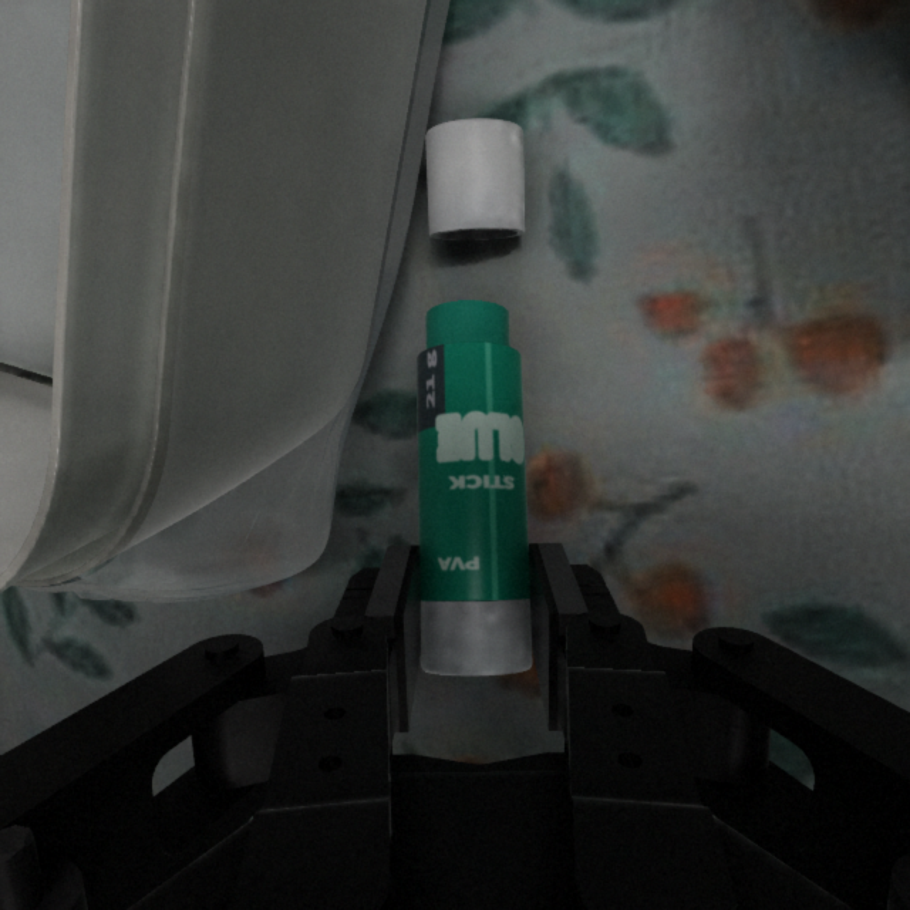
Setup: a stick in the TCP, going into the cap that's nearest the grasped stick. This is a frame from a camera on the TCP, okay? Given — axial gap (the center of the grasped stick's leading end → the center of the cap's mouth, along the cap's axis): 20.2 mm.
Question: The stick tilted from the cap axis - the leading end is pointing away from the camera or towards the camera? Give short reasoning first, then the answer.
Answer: If it were straight, the stick would be seen about 89° from end-on
It's seen about 69° from end-on
Its tail end leans 89 - 69 = 20° towards the camera, so its leading end points away from the camera
Answer: away
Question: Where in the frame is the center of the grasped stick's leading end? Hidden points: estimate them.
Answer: (467, 315)
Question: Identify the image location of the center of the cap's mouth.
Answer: (476, 234)
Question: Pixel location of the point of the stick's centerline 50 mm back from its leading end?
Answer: (472, 531)
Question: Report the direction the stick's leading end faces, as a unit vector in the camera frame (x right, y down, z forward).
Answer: [-0.02, -0.99, 0.17]
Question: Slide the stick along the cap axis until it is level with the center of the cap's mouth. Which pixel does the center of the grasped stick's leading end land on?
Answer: (464, 224)
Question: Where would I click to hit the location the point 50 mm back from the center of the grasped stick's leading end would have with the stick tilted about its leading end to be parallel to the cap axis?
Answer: (473, 523)
